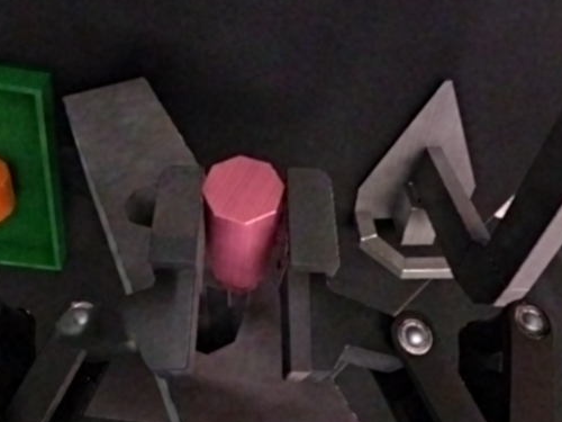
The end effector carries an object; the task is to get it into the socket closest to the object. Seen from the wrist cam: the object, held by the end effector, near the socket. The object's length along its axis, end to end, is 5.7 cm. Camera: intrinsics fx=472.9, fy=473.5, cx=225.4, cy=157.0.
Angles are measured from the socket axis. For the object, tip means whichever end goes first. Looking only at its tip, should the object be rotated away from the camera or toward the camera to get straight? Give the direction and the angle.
Toward the camera, 8.8°
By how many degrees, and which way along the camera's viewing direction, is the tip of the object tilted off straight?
8.8° away from the camera
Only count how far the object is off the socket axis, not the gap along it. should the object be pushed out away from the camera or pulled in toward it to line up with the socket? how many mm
pulled in toward the camera, 1.5 mm
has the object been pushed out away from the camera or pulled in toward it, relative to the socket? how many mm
pushed out away from the camera, 1.5 mm
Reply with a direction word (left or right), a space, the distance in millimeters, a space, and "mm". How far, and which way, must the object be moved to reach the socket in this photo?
left 8.7 mm
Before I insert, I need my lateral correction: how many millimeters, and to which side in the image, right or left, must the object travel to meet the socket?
8.7 mm, left
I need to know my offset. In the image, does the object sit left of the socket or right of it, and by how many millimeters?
Right of it, 8.7 mm
